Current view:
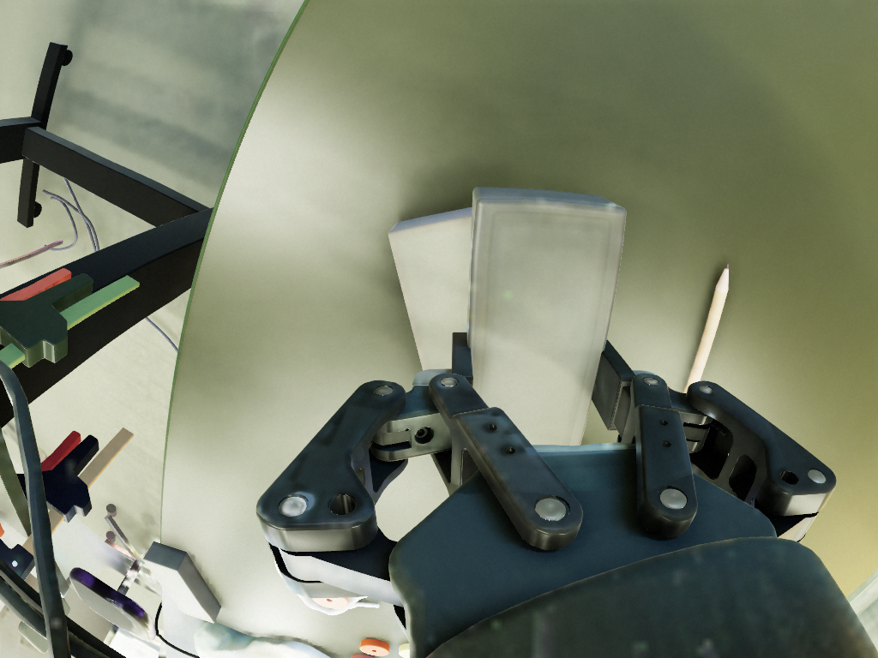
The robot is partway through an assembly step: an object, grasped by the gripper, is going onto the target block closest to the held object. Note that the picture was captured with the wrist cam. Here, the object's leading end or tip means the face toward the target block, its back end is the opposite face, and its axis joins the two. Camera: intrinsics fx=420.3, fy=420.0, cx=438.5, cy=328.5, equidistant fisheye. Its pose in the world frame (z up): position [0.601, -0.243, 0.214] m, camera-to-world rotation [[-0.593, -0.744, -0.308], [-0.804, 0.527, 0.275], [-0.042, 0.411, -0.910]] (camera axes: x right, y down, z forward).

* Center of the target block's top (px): (465, 345)
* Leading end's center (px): (524, 337)
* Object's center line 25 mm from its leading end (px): (533, 368)
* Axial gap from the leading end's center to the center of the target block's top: 24.4 mm
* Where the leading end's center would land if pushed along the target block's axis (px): (517, 315)
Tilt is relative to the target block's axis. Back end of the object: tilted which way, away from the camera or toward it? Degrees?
Away from the camera, 2°
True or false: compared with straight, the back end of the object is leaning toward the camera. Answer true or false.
false
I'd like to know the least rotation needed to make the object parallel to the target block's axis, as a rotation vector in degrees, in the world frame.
[1, 1, 0]
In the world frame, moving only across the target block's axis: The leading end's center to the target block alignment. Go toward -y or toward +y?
+y
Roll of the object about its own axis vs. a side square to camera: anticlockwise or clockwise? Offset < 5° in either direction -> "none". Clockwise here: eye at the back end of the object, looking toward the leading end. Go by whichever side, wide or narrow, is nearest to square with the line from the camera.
Clockwise
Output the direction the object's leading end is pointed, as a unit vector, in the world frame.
[0.03, -0.02, -1.00]
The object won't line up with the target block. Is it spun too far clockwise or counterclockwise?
It's spun 13° too far clockwise.
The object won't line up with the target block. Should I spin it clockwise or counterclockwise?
Spin it 13° counterclockwise.
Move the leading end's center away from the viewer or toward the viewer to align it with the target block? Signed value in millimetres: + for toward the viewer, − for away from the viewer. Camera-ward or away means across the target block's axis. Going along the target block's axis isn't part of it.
-11.1
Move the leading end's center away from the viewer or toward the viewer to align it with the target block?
Away
